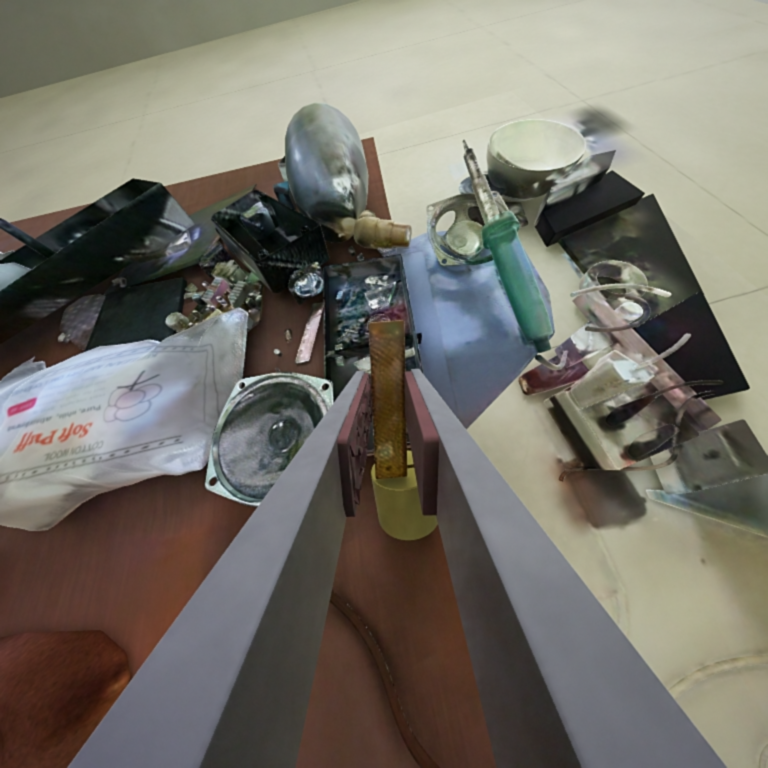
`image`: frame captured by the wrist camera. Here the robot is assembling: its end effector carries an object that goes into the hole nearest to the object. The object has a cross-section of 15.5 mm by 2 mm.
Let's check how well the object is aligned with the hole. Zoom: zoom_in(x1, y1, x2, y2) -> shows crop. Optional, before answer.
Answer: zoom_in(300, 360, 460, 520)
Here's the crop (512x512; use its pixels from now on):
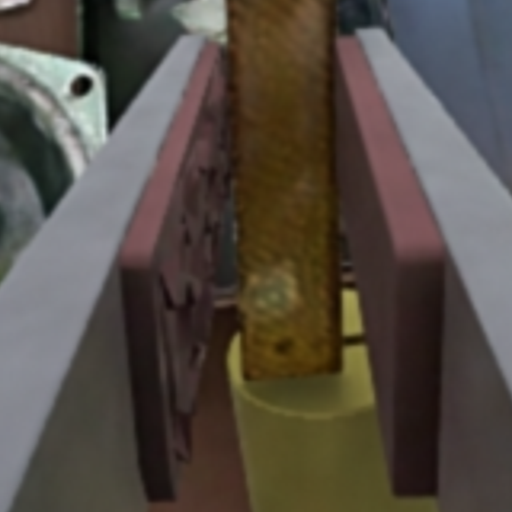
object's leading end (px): [291, 377]
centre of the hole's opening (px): [328, 343]
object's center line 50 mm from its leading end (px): [279, 59]
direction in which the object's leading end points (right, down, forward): [0.04, 0.96, 0.29]
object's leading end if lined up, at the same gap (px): [327, 337]
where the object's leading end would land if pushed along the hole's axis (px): [292, 383]
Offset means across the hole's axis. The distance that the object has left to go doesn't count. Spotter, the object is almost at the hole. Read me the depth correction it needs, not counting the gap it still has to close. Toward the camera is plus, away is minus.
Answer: -9.0 mm
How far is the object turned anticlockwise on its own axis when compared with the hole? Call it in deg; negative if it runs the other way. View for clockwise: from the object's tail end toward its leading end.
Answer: -1.3
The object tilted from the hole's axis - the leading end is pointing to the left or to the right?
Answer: left
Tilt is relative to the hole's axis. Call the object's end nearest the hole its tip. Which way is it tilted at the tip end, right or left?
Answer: left
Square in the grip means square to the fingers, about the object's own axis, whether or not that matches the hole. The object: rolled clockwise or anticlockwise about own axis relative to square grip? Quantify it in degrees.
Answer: clockwise, 0.3°
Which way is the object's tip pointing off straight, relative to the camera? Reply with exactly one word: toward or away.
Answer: away
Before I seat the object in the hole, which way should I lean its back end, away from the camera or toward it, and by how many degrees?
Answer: Away from the camera, by 3.9 degrees.
